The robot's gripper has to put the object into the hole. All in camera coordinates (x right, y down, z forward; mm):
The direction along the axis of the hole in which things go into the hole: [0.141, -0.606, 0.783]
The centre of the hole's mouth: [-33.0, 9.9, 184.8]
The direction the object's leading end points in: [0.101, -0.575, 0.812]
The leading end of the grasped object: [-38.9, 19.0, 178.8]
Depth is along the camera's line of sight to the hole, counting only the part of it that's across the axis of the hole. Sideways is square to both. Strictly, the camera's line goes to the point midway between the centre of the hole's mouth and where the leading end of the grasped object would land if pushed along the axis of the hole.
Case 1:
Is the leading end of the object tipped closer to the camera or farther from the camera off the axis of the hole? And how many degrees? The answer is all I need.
farther, 3°
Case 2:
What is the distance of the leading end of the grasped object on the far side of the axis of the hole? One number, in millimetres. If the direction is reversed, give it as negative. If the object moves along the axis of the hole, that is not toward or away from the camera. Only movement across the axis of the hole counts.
5.0
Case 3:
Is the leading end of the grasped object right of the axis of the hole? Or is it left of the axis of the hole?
left
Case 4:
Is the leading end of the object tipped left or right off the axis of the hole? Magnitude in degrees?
left, 1°
